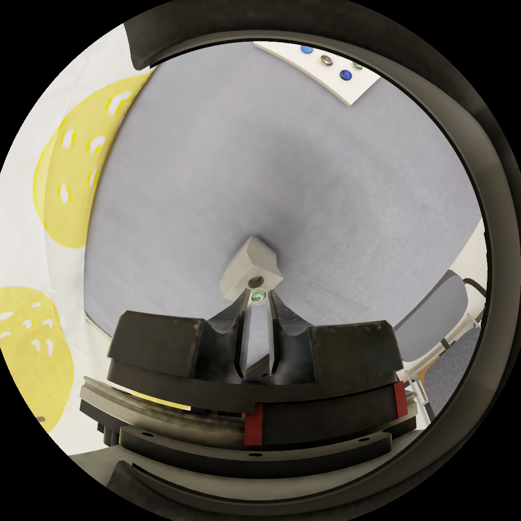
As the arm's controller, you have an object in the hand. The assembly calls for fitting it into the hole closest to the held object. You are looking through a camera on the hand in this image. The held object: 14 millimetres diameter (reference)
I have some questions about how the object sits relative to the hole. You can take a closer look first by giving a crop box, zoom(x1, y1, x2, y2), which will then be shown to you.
zoom(220, 240, 320, 340)
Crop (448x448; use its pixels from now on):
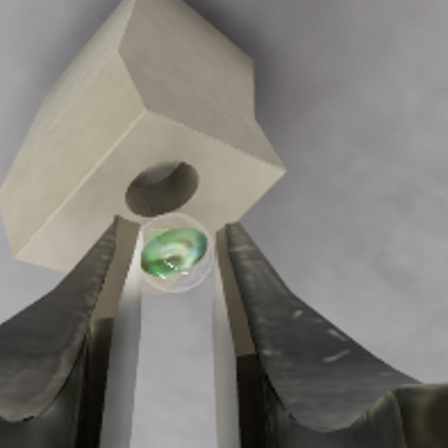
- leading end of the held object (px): (161, 224)
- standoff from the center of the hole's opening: 8.5 mm
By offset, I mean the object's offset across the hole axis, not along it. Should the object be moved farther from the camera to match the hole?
Yes
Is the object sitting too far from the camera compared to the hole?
No
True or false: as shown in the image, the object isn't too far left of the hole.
False
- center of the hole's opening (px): (162, 189)
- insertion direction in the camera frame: [-0.34, -0.63, 0.70]
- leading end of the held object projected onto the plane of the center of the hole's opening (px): (146, 190)
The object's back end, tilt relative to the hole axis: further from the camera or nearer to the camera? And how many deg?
nearer, 1.4°
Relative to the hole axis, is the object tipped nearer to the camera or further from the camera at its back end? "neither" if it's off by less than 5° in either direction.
neither
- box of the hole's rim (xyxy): [125, 161, 198, 217]
